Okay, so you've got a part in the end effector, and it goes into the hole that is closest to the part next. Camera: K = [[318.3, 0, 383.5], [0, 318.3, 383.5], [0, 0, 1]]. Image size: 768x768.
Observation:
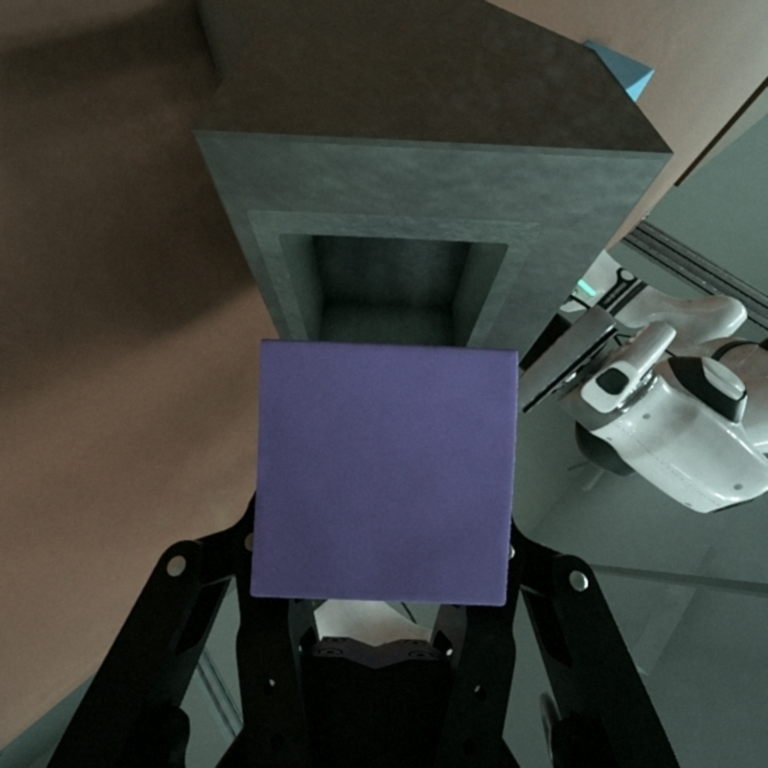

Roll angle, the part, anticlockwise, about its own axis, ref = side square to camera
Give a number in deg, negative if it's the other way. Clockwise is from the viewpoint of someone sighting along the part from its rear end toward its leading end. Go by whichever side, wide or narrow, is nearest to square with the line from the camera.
-1
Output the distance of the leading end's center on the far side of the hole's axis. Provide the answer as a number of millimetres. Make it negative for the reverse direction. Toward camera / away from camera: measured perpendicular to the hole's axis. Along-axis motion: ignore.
0
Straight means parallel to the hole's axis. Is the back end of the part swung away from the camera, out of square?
Yes
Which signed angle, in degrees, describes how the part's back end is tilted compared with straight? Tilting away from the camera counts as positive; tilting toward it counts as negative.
+28°
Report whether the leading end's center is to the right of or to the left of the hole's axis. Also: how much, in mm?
0 mm
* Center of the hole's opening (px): (389, 316)
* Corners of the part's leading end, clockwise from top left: (258, 337), (520, 349), (457, 366), (314, 360)
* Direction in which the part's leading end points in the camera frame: [0.04, -1.00, 0.01]
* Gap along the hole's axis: 17 mm
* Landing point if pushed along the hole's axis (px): (388, 316)
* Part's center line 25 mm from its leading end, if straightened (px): (384, 428)
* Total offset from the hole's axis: 0 mm
